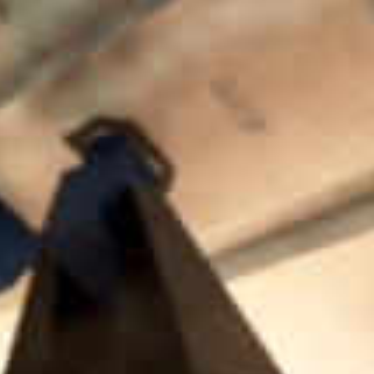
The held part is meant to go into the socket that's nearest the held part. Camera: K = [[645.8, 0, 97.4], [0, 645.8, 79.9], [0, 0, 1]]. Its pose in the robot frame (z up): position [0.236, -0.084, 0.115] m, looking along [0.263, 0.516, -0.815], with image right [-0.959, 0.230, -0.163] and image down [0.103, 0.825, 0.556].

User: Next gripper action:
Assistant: Swing the held part's back end 2° right, pivoting on its leading end. Shift the held part 1 mm left and 2 mm to the far side. Then push it straight in.

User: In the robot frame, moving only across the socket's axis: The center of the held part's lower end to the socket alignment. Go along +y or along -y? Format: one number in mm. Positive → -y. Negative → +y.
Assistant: -2

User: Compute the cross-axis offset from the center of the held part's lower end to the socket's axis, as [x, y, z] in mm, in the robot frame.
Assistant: [1.6, 2.0, 0.0]

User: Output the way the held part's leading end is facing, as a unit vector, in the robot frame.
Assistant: [-0.05, -0.01, -1.00]

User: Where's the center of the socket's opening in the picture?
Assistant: (125, 161)

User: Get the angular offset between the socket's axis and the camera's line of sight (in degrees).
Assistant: 42°

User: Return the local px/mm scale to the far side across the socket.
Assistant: 3.7

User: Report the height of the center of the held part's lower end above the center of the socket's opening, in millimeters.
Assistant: 3 mm

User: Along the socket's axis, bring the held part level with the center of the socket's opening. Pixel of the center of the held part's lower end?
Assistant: (130, 153)

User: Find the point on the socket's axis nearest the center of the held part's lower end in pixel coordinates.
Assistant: (123, 171)
